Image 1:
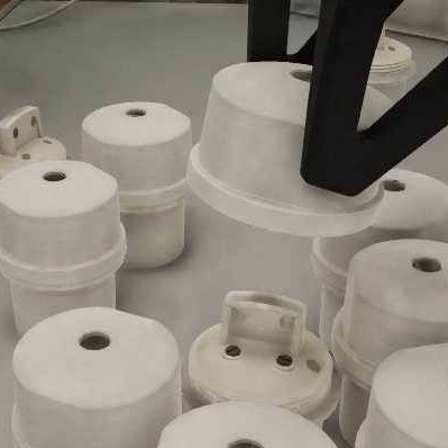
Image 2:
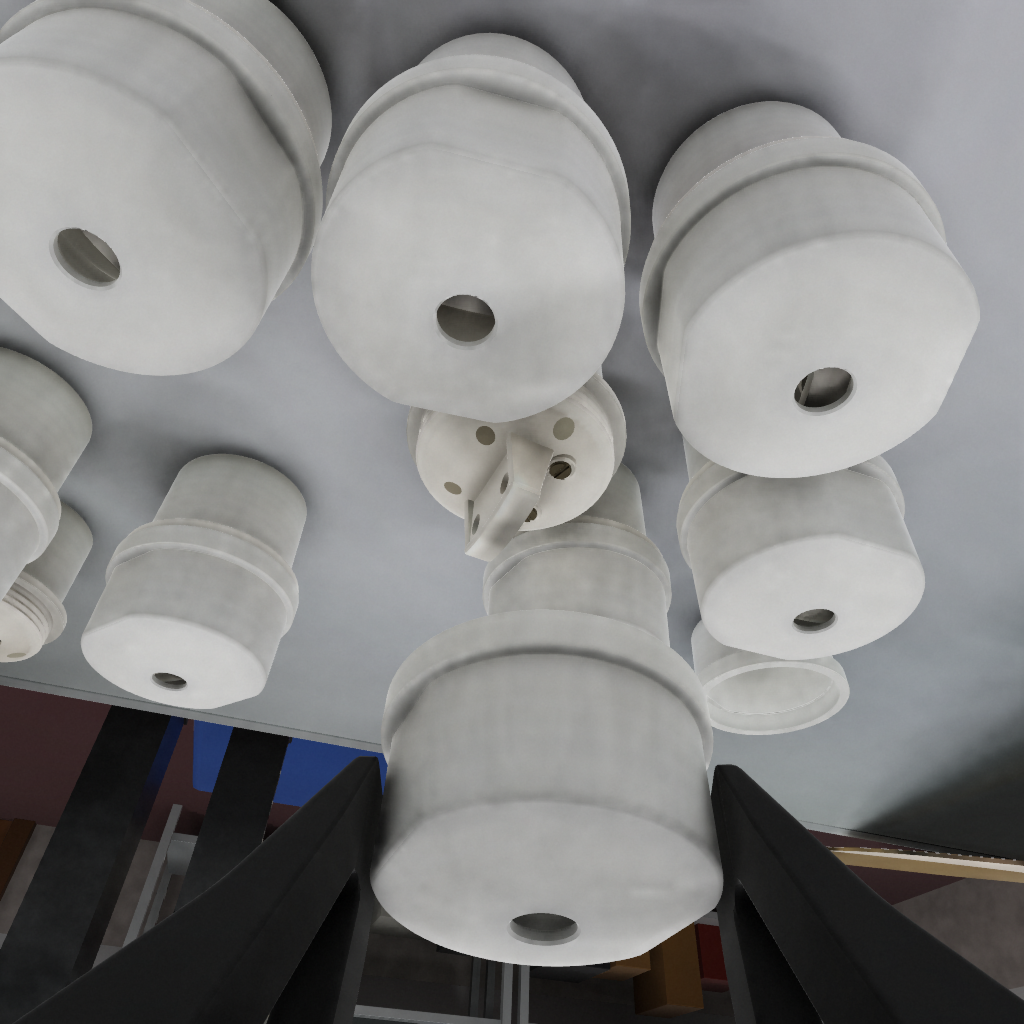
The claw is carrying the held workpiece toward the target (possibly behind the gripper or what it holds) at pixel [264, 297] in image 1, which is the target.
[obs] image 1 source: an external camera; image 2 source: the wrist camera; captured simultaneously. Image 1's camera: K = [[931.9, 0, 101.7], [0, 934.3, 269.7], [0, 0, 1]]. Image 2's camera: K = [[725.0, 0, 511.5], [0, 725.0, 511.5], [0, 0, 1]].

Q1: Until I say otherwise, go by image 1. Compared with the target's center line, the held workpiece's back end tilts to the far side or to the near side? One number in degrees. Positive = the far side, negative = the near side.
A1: 3
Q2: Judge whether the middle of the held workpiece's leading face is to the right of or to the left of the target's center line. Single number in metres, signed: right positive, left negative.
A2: 0.0028
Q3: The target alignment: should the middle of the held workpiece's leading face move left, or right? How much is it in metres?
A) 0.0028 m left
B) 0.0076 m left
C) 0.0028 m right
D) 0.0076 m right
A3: A
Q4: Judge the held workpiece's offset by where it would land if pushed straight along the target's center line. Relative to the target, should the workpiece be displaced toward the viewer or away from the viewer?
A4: Away from the viewer
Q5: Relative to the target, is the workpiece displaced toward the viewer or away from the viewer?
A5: Toward the viewer
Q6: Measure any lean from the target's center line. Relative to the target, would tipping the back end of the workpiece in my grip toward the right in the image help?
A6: No
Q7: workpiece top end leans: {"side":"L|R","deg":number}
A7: {"side":"R","deg":9}
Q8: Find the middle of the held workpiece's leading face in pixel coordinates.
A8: [281, 190]
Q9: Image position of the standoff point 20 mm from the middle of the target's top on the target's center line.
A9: [267, 238]
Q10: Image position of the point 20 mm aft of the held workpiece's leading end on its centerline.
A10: [298, 119]
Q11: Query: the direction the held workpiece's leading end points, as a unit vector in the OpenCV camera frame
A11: [-0.12, 0.85, 0.50]
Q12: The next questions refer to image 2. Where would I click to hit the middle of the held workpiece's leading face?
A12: [545, 720]
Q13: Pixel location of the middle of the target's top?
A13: [499, 533]
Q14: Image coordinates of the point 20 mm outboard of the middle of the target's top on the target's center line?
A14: [493, 617]
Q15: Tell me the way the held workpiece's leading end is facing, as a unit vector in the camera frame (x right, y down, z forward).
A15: [0.04, -0.61, 0.79]
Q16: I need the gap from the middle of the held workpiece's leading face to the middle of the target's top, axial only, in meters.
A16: 0.0395
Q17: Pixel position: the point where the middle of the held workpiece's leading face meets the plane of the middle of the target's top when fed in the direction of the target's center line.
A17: [547, 533]
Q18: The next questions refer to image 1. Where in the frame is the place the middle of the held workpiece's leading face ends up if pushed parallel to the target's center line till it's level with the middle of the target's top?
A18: [273, 315]
